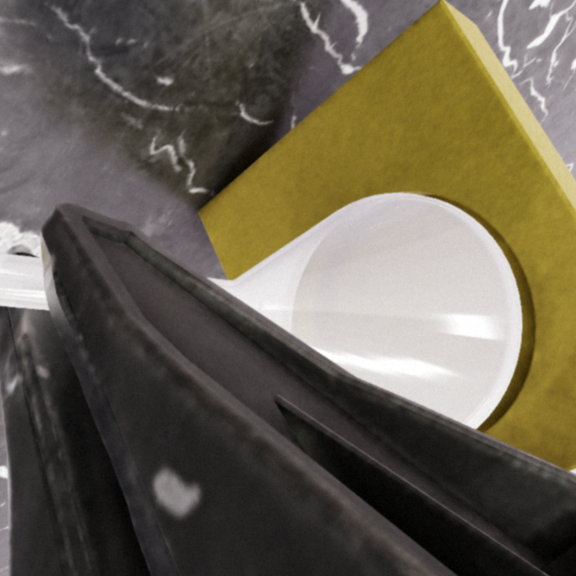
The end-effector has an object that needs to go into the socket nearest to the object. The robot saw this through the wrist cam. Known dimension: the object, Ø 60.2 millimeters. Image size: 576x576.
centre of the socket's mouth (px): (404, 321)
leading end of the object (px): (392, 322)
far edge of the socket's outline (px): (301, 339)
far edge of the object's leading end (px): (289, 340)
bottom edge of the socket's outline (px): (429, 451)
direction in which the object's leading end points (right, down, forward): [0.58, 0.12, 0.81]
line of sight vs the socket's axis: 27.3°
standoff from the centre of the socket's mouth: 4 mm
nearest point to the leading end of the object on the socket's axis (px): (395, 322)
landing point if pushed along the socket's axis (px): (401, 321)
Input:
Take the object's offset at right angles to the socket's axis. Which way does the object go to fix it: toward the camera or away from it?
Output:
Toward the camera, 1 mm.
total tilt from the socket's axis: 7.7°
